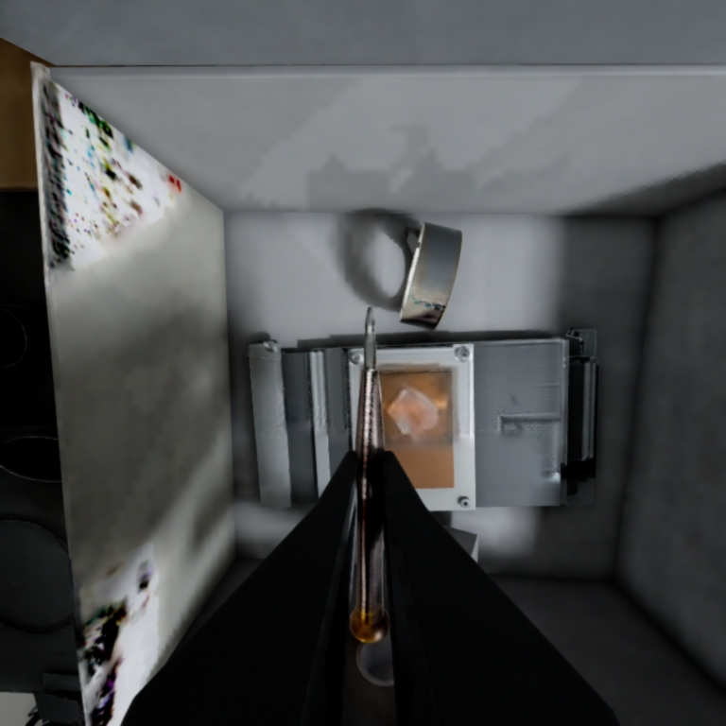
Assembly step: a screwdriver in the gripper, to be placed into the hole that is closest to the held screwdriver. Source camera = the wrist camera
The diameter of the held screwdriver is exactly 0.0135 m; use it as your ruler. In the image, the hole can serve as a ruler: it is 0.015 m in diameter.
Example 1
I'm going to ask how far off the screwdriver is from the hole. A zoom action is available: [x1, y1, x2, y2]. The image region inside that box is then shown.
[270, 450, 510, 690]
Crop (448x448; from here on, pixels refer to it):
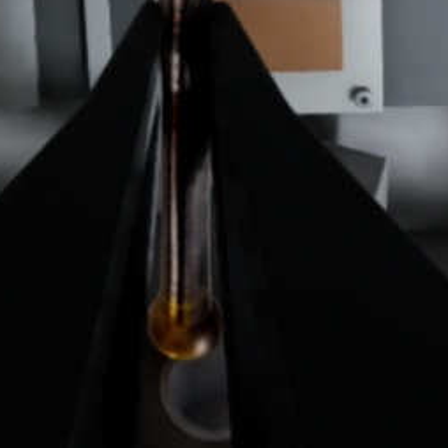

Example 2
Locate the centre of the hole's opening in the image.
[211, 384]

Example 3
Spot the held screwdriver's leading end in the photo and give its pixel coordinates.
[185, 331]

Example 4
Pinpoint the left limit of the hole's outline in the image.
[168, 382]

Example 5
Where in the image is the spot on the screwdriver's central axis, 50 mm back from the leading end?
[185, 68]

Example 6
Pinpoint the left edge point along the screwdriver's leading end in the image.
[148, 330]

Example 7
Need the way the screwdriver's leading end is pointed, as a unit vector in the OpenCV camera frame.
[0.00, 1.00, 0.10]

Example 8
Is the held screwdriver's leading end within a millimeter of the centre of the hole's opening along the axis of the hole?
no

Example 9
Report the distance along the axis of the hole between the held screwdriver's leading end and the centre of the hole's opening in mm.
6 mm

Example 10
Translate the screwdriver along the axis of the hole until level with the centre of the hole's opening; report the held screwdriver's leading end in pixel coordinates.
[185, 361]

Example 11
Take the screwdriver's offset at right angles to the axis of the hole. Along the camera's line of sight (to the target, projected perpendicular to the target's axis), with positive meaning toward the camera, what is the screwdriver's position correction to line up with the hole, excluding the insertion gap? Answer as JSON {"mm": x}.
{"mm": 4}

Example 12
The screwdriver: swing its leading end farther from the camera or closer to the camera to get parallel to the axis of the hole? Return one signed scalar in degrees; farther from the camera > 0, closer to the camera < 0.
0

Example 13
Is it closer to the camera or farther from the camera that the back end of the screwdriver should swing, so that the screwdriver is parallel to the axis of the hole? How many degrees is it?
0°

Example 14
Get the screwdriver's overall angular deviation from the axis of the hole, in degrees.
0°
